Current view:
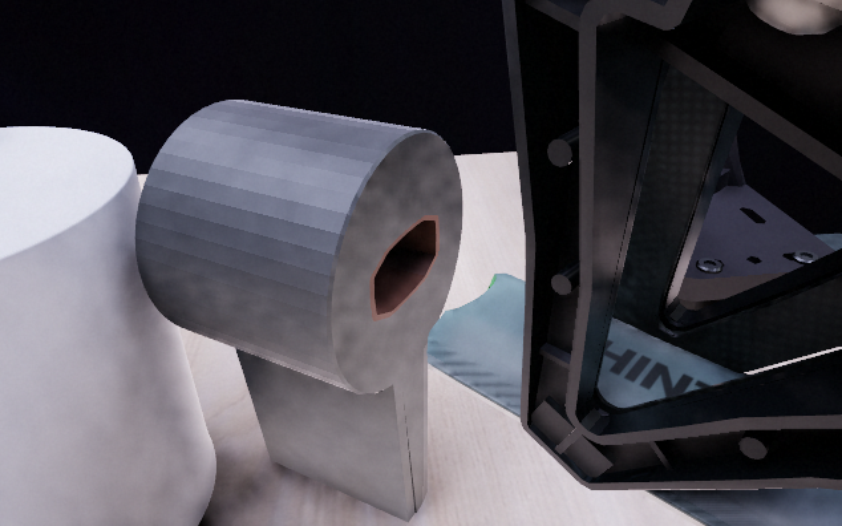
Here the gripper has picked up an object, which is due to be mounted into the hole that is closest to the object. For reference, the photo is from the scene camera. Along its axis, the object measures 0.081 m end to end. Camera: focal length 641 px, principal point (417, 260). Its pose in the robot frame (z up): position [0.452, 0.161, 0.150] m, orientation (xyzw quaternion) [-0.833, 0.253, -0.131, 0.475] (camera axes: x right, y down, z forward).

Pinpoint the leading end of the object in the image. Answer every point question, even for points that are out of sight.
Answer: (469, 318)

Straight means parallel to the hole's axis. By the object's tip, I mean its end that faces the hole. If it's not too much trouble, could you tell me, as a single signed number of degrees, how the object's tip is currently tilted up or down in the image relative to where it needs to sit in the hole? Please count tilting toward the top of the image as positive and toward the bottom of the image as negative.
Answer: +9°

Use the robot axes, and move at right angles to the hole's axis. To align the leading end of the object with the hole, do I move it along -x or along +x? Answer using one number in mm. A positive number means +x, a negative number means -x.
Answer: 11.7

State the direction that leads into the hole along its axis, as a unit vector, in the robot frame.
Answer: [-0.48, 0.88, 0.00]

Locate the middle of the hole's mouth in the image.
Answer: (407, 265)

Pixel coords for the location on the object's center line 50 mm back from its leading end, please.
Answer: (765, 465)

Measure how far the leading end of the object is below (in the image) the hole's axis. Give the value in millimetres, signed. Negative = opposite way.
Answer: 6.8

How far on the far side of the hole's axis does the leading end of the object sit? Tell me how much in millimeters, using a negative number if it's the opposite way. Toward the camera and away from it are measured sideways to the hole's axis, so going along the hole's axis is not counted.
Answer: -11.6

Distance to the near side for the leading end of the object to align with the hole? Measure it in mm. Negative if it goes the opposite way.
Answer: -11.6

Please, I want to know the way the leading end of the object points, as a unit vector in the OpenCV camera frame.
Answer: [-0.76, -0.35, 0.54]

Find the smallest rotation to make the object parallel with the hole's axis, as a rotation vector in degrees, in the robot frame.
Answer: [-2, -1, 12]

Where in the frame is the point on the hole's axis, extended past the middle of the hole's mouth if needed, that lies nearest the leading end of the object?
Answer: (497, 289)

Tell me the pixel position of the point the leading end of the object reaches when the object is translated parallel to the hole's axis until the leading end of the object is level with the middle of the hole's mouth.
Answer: (373, 291)

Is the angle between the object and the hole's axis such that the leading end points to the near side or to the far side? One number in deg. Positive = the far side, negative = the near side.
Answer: 8

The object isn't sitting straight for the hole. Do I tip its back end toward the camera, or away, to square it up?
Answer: Away

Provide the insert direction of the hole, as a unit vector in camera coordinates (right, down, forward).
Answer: [-0.88, -0.23, 0.42]

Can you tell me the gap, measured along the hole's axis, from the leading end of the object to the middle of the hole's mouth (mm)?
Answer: 20.1 mm
